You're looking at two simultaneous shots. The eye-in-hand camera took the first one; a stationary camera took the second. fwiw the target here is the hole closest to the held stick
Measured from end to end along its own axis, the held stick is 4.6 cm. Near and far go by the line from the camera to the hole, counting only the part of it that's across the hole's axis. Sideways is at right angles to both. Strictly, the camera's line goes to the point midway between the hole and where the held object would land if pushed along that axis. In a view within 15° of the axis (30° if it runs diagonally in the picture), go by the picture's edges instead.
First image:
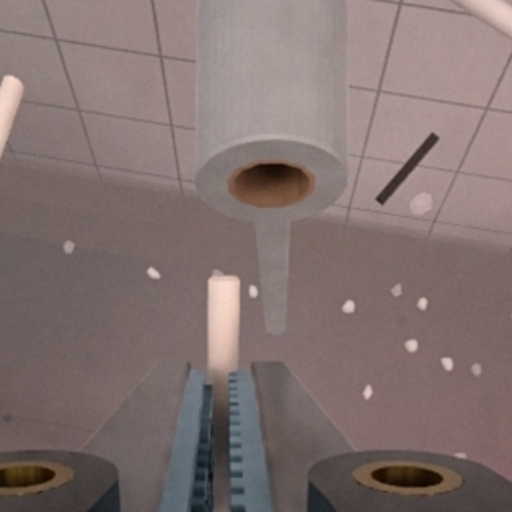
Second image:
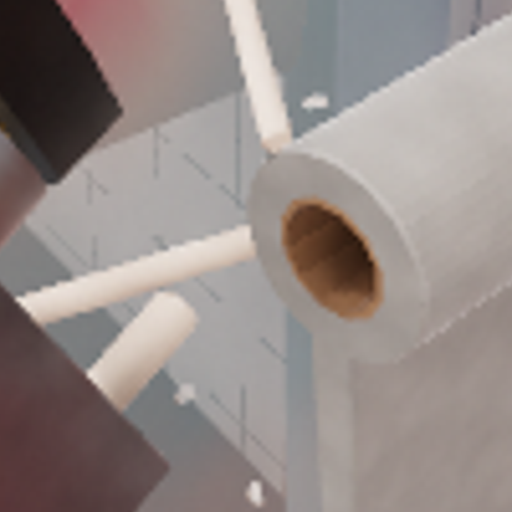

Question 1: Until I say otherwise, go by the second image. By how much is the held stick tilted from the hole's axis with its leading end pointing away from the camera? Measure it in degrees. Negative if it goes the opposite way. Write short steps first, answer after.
If it were straight, the held stick would be seen about 60° from end-on
It's seen about 81° from end-on
Its rear end leans 81 - 60 = 21° further from the camera, so its leading end points nearer to the camera
=> -21
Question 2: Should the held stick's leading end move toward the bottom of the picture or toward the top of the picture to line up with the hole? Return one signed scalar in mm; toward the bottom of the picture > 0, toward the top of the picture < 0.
3.4
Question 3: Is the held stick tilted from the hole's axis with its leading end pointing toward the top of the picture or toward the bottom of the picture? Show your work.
Leading end at (182,304)
10 mm back along its center line: (102,395)
If it were straight, that would be at (90,361)
The difference has a component of 34.9 px toward the bottom of the picture
At about 12.44 px/mm, that's 34.9 / 12.44 = 2.8 mm
Its rear end leans asin(2.8 / 10) = 16° that way, so its leading end points toward the top of the picture
=> up
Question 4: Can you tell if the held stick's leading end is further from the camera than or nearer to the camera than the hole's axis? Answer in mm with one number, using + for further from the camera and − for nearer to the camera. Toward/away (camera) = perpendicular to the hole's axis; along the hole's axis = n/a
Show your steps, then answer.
The second image: leading end at (182,304), hole at (330,259)
The first image: leading end at (224,275), hole at (271,185)
Let g be the gap along the axis, d the offset away from the second image's camera, and s the offset downward in the second image
s ≈ -3.4 mm
In the second image it looks 12.1 mm out along the axis: 0.82 g + 0.57 d + 0.01 s = 12.1
In the first image it looks -6.1 mm across the axis (right is positive): -0.68 d + 0.74 s = -6.1
Solving: g = 11.1 mm, d = 5.3 mm
=> 5.3
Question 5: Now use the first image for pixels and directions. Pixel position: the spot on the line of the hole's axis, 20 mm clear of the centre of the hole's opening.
(270,338)
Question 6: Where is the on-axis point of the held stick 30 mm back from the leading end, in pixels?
(221,496)
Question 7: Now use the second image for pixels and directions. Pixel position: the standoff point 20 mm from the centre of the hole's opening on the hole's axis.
(150,374)
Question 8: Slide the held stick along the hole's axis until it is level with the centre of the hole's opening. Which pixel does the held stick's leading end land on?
(277,244)
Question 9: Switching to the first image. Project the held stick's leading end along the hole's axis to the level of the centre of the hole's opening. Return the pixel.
(224,193)
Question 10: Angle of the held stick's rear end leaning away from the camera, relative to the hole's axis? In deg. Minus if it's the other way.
27
